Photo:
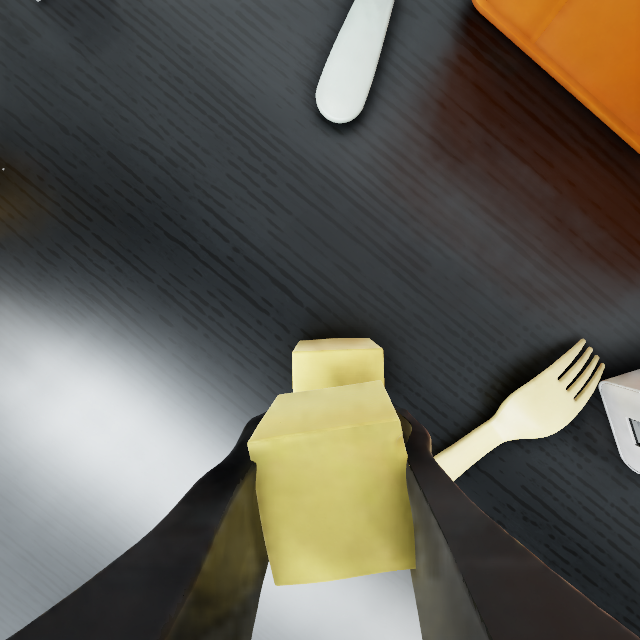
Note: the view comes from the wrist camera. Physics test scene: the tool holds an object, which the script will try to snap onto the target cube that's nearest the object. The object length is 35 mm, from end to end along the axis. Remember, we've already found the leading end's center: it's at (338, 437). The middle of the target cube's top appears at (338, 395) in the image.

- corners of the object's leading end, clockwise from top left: (277, 394), (383, 378), (399, 479), (294, 492)
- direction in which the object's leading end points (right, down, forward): [0.06, -0.07, 1.00]
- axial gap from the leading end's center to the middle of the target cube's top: 16.9 mm
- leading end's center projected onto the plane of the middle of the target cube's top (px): (337, 417)

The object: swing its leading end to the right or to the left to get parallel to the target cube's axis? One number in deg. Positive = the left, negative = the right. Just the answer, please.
+1

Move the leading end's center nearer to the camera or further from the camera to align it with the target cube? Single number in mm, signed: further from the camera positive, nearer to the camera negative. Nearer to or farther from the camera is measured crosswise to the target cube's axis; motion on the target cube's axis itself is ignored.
-8.4

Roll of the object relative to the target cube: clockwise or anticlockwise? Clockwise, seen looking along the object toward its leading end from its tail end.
anticlockwise

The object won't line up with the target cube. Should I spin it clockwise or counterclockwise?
Spin it 8° clockwise.

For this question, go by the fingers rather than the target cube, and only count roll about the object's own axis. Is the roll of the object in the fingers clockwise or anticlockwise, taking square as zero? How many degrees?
anticlockwise, 8°

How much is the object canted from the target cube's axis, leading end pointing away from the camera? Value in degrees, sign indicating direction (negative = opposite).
0
